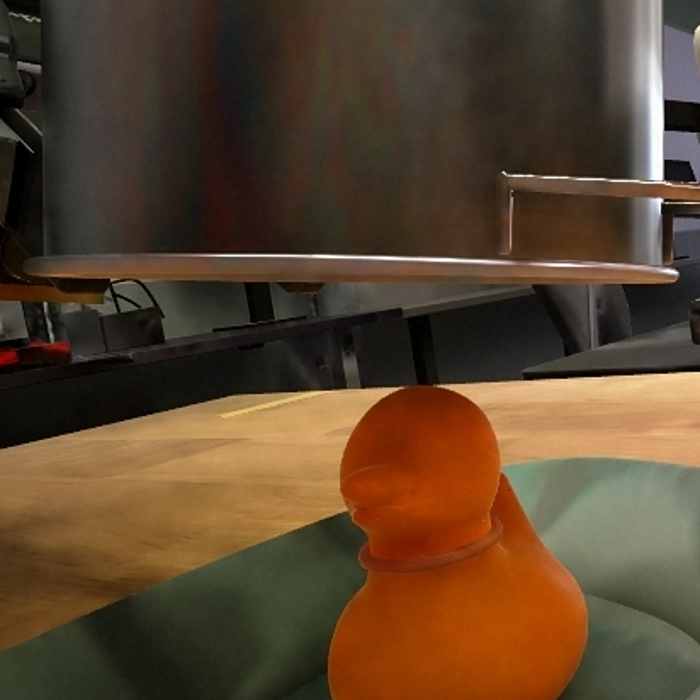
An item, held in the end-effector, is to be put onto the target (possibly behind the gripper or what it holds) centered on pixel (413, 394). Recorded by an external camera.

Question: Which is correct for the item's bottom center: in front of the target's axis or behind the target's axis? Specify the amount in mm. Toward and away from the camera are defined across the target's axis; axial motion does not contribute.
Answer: Behind, 11.6 mm
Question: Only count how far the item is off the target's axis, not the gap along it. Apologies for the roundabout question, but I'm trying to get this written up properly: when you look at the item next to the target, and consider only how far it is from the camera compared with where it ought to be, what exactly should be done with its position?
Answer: Move it closer to the camera
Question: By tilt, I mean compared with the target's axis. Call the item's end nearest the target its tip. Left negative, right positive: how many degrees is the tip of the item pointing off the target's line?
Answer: -8°
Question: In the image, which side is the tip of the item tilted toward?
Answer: Left
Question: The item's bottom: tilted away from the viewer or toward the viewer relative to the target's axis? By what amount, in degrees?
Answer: Toward, 1 deg
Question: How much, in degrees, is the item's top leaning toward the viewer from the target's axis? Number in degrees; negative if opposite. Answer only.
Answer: -1
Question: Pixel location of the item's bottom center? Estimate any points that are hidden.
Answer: (381, 281)
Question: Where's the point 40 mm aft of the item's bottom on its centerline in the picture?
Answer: (379, 31)
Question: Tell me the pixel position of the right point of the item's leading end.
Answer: (665, 283)
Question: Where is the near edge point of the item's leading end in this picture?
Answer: (377, 274)
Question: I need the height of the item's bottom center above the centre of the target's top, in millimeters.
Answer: 17.6 mm
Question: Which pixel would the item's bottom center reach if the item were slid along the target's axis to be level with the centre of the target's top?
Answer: (398, 388)
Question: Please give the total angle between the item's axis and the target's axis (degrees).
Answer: 8 deg
